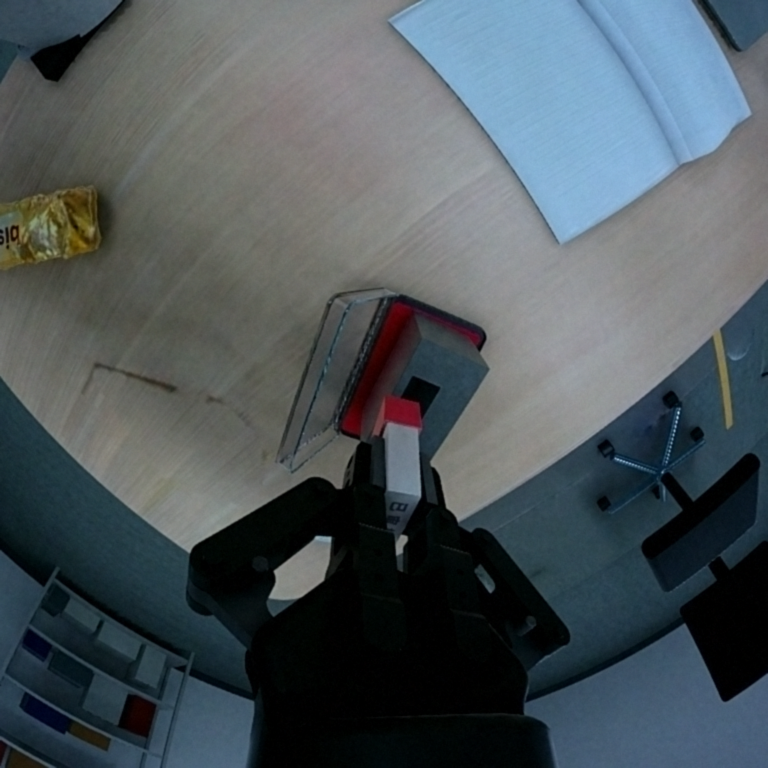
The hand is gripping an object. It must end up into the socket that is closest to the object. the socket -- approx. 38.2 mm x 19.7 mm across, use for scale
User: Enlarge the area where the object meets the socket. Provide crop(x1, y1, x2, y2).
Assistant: crop(260, 270, 540, 550)
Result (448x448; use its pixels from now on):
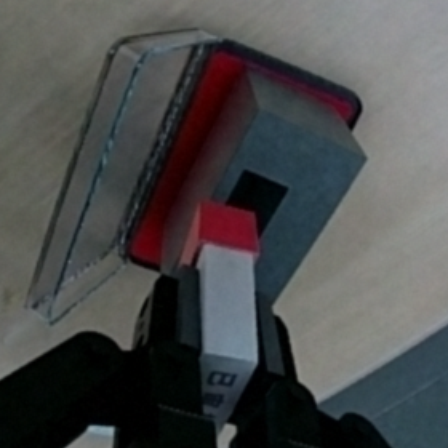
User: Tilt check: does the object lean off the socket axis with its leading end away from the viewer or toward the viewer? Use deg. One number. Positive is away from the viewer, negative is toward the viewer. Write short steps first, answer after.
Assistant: If it were straight, the object would be seen about 33° from end-on
It's seen about 37° from end-on
Its tail end leans 37 - 33 = 4° away from the viewer, so its leading end points toward the viewer
Answer: -4
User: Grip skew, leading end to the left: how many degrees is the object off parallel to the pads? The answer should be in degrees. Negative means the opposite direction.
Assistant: 1
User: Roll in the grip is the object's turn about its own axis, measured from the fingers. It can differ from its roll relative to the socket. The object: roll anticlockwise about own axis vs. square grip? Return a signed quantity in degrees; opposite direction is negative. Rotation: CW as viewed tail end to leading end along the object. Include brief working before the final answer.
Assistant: Across its leading end, its midline runs from (185, 243) to (238, 256)
Square in the fingers, that would run from (187, 240) to (236, 259)
So it's rolled about 9° anticlockwise
Answer: 9
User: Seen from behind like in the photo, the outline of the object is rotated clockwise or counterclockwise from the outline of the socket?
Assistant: counterclockwise
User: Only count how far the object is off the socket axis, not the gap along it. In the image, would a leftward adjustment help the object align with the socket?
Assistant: No
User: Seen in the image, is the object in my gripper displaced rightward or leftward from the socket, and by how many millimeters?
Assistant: Leftward, 13.0 mm
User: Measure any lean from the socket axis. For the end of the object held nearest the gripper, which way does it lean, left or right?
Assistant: left
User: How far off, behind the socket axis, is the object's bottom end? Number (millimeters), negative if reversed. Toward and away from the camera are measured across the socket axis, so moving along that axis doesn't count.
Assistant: -9.2
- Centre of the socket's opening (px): (244, 218)
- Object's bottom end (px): (212, 250)
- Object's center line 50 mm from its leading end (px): (211, 359)
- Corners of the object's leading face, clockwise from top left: (200, 198), (255, 212), (222, 295), (172, 284)
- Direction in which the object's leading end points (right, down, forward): [0.02, -0.50, 0.86]
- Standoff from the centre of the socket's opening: 33.9 mm
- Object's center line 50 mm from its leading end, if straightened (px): (218, 352)
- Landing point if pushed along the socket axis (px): (208, 201)
